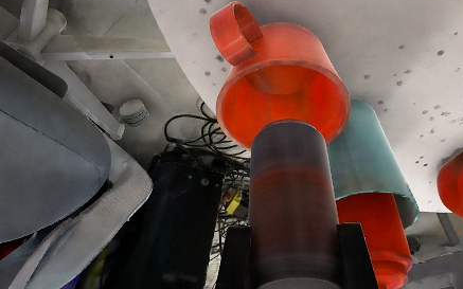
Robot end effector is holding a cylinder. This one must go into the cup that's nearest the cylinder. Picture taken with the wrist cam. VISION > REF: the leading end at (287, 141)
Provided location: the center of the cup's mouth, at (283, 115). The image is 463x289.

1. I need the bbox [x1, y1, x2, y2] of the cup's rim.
[221, 65, 345, 154]

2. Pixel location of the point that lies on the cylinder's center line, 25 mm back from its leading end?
(291, 199)

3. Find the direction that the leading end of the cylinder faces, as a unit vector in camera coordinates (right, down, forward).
[-0.01, -0.71, 0.71]

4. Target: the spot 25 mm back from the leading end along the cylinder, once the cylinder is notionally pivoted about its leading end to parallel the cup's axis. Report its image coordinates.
(291, 199)

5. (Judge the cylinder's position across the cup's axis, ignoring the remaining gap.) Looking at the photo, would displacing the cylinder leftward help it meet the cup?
Yes

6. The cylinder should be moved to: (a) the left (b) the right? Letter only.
a

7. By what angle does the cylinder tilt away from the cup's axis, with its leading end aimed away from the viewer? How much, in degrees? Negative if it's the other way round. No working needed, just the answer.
0

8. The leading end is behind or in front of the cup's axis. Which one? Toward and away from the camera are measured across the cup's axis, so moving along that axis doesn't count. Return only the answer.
in front

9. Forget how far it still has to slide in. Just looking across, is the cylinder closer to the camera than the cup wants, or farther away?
closer

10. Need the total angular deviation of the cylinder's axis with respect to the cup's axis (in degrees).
0
